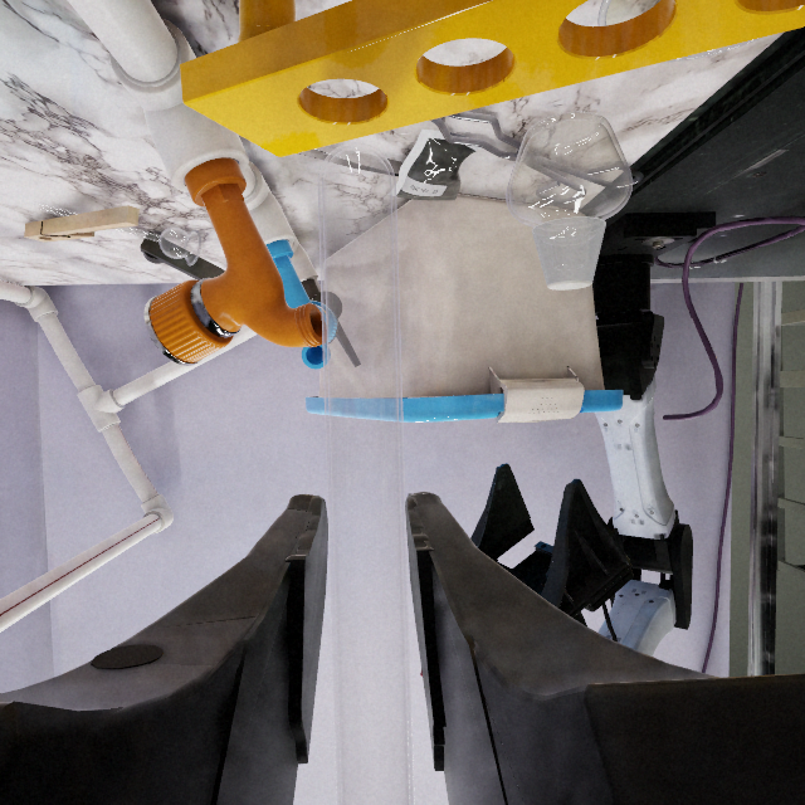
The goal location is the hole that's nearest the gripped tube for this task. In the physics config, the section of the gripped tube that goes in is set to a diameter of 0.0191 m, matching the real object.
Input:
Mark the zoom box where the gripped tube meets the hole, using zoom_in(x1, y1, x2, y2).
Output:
zoom_in(140, 10, 590, 460)
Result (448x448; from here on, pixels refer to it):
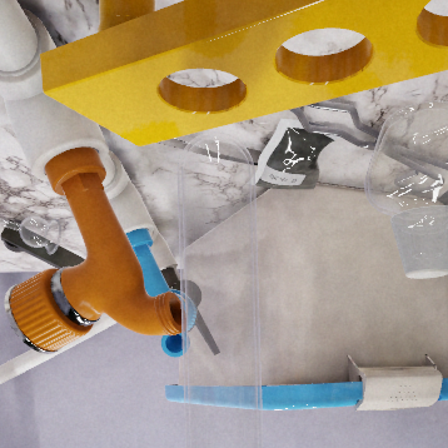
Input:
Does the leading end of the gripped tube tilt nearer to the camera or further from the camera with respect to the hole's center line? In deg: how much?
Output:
1° further
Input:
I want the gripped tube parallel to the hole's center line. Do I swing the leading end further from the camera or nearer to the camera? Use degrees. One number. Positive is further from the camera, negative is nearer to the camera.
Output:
-1
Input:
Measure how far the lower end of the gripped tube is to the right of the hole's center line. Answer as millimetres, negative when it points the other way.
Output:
+2.8
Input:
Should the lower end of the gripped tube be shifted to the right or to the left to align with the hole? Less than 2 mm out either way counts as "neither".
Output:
left
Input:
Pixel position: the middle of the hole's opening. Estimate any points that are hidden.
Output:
(202, 93)
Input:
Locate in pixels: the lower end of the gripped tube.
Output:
(215, 135)
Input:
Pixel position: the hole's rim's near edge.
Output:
(201, 69)
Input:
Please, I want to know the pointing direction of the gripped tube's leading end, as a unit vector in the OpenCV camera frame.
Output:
[-0.03, -1.00, -0.01]
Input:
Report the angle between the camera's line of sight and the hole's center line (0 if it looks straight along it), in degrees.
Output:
64
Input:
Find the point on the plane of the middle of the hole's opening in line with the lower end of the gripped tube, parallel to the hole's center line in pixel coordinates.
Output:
(213, 93)
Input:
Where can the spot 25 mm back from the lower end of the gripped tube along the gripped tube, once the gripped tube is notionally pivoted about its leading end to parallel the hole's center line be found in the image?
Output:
(218, 235)
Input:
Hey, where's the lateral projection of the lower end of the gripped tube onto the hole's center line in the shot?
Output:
(204, 135)
